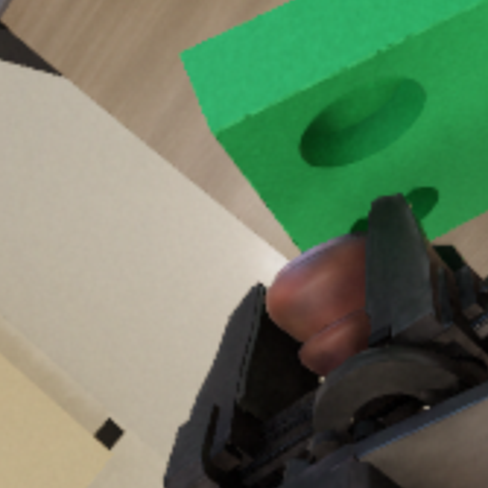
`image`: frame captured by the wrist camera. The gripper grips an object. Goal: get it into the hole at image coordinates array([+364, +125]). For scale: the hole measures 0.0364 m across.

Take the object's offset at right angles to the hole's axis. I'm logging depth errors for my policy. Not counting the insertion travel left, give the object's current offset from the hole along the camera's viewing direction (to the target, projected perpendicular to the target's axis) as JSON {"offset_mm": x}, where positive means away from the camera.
{"offset_mm": 8.6}
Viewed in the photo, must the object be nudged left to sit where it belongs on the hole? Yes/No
No
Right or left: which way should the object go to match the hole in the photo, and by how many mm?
Right, 24.5 mm
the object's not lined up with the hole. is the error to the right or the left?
to the left
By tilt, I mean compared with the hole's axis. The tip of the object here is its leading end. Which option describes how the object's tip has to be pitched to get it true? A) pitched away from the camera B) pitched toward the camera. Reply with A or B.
A
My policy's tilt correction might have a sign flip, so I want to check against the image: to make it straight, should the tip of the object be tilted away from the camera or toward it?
The tip should be tilted away from the camera.
